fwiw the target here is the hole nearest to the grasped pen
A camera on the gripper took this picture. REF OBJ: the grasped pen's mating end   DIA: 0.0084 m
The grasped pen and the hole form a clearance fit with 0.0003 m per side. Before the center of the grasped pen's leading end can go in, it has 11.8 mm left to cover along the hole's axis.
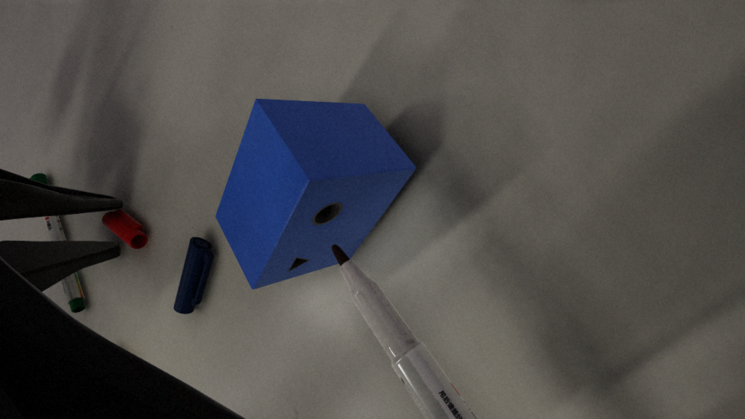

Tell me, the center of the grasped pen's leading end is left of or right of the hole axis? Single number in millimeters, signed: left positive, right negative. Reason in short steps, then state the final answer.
Leading end at x=333, y=245, hole at x=327, y=214
Gap along the axis ≈ 11.8 mm
Pushed straight in, it lands at x=313, y=214
Its miss has a component of 11.9 px left
Scale that way ≈ 3.27 px/mm
Offset = 11.9 / 3.27 = 3.6 mm
So: 3.6
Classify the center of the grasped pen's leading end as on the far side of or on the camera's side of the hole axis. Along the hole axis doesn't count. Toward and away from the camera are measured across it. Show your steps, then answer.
Leading end at x=333, y=245, hole at x=327, y=214
Gap along the axis ≈ 11.8 mm
Pushed straight in, it lands at x=313, y=214
Its miss has a component of 7.0 px towards the camera
Scale that way ≈ 1.48 px/mm
Offset = 7.0 / 1.48 = 4.7 mm
So: camera's side
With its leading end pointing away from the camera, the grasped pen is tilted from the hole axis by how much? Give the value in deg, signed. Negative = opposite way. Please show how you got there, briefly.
If it were straight, the grasped pen would be seen about 67° from end-on
It's seen about 71° from end-on
Its rear end leans 71 - 67 = 4° away from the camera, so its leading end points towards the camera
So: -4
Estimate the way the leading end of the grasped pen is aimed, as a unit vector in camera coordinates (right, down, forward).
[-0.57, -0.75, 0.34]
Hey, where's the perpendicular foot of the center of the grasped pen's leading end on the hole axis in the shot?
x=346, y=243
